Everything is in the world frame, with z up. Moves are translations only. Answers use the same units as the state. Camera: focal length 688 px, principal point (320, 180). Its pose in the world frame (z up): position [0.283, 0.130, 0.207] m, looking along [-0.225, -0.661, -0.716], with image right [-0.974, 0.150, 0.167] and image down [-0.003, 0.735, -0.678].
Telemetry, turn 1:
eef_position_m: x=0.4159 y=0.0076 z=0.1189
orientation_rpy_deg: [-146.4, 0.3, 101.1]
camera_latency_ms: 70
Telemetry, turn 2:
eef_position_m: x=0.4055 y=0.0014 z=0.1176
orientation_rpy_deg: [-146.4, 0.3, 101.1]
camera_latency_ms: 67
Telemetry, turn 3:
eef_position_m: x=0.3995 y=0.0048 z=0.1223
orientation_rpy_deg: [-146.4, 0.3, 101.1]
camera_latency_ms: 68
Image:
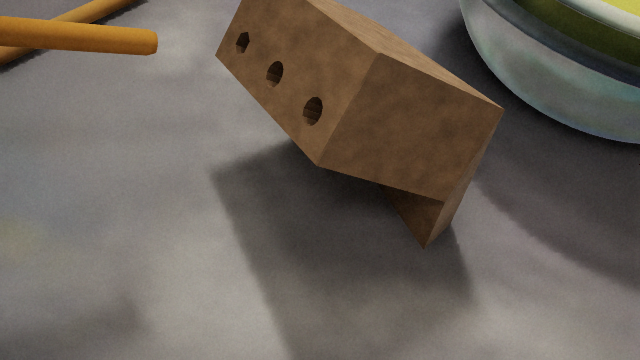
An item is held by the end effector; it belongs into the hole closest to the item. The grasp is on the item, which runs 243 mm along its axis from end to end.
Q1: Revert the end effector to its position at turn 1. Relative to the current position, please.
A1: x=0.0164 y=0.0028 z=-0.0034
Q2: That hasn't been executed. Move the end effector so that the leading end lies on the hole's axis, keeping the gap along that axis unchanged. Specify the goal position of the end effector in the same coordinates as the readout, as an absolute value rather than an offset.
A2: x=0.3972 y=0.0058 z=0.1262
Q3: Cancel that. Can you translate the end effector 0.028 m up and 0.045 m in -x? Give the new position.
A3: x=0.3545 y=0.0048 z=0.1503
